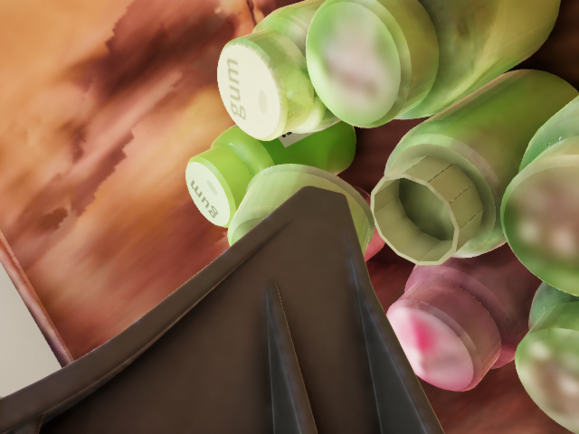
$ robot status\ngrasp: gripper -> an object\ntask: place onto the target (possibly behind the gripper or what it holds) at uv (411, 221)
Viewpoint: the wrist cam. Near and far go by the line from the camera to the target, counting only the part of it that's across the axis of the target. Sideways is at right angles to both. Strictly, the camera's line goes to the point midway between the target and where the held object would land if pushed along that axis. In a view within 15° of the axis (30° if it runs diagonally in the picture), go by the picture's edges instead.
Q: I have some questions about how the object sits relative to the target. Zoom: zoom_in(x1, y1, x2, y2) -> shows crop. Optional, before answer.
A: zoom_in(210, 20, 550, 360)
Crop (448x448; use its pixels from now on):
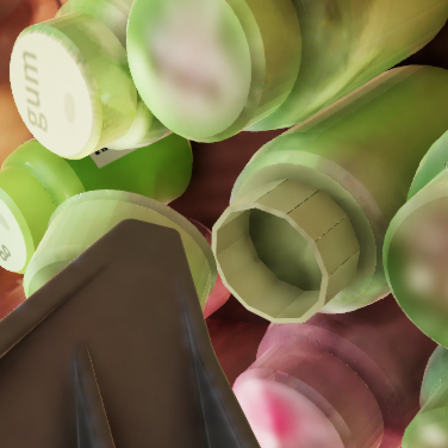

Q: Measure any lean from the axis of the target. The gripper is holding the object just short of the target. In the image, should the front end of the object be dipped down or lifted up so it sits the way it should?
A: down

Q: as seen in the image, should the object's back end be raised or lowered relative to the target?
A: it should be raised.

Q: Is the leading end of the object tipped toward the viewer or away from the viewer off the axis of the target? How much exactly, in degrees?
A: 8.2° away

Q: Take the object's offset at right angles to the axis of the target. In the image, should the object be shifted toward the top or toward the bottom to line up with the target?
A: Toward the bottom

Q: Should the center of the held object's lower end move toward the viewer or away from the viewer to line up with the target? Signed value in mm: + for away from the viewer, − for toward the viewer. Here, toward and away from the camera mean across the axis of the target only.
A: -5.9

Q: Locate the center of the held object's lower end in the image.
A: (129, 258)

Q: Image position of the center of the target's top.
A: (265, 265)

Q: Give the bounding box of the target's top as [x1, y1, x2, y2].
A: [210, 202, 327, 323]

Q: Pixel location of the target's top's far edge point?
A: (226, 288)

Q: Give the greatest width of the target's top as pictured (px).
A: 138

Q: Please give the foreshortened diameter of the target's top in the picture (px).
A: 96

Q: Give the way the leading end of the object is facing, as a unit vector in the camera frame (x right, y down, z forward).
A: [0.32, -0.71, 0.63]

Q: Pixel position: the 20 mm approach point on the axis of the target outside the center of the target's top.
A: (212, 307)

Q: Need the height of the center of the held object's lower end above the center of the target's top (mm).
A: 26.1

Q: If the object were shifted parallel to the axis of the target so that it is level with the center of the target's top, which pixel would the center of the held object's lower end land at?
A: (203, 210)

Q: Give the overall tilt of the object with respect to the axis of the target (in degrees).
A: 27.5
